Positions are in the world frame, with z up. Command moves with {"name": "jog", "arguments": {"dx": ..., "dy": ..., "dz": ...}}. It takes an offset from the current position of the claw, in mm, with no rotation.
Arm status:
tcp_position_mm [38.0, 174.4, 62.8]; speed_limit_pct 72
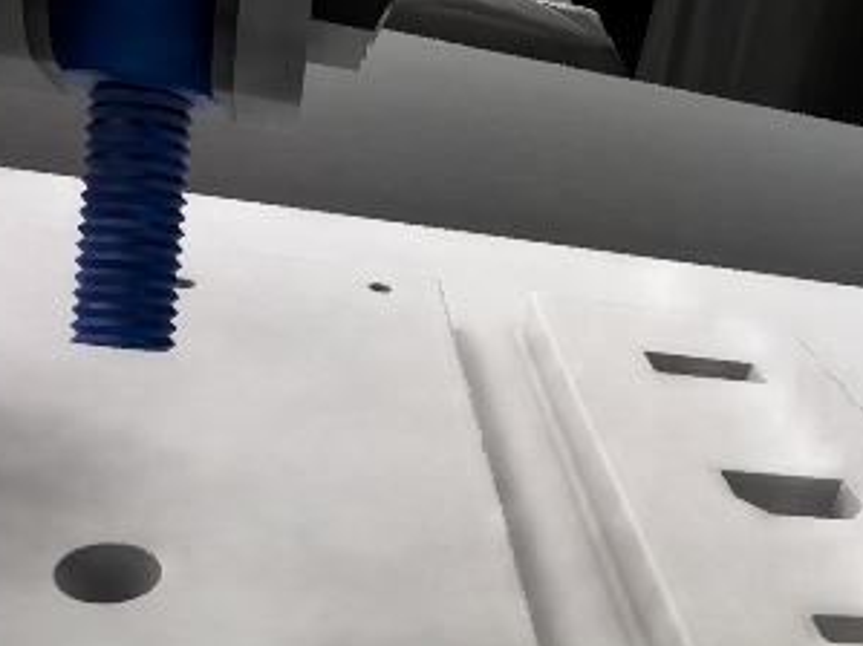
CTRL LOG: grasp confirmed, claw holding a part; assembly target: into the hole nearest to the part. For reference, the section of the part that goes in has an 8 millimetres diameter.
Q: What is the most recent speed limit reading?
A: 72%

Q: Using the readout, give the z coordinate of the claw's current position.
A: 62.8 mm

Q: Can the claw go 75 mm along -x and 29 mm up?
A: {"name": "jog", "arguments": {"dx": -75.0, "dy": 0.0, "dz": 29.0}}

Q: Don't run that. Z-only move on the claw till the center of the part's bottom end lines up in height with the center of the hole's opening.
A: {"name": "jog", "arguments": {"dx": 0.0, "dy": 0.0, "dz": -23.0}}
